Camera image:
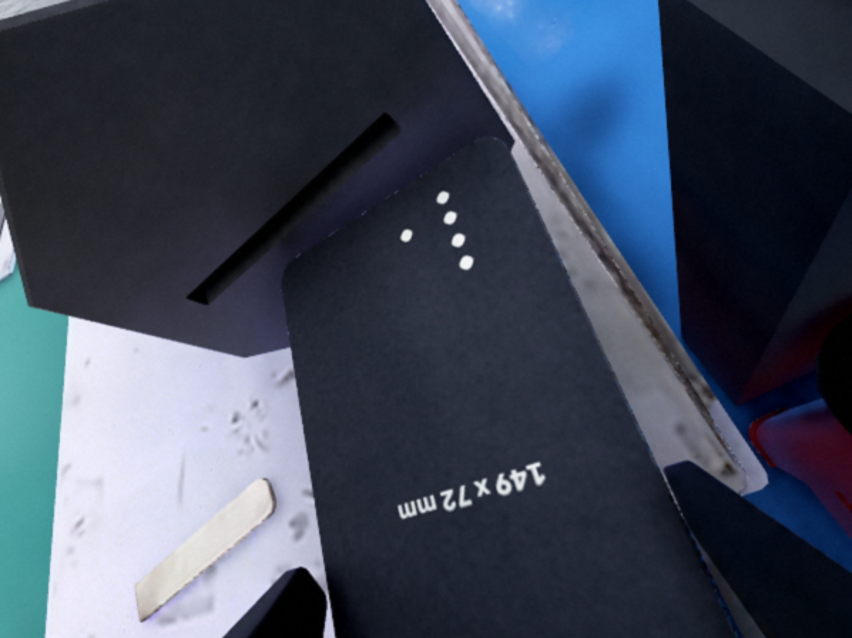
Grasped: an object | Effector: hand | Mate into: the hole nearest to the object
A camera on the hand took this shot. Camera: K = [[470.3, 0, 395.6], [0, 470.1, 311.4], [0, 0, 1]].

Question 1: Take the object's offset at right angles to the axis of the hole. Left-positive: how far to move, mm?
23.4 mm
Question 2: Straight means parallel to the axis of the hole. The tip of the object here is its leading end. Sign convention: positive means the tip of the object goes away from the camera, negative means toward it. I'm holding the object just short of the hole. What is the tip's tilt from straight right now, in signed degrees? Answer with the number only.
-6
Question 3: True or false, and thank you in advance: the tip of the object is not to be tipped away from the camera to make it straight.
False
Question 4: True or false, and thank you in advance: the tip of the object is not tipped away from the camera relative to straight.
True
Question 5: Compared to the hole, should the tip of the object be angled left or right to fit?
Left.
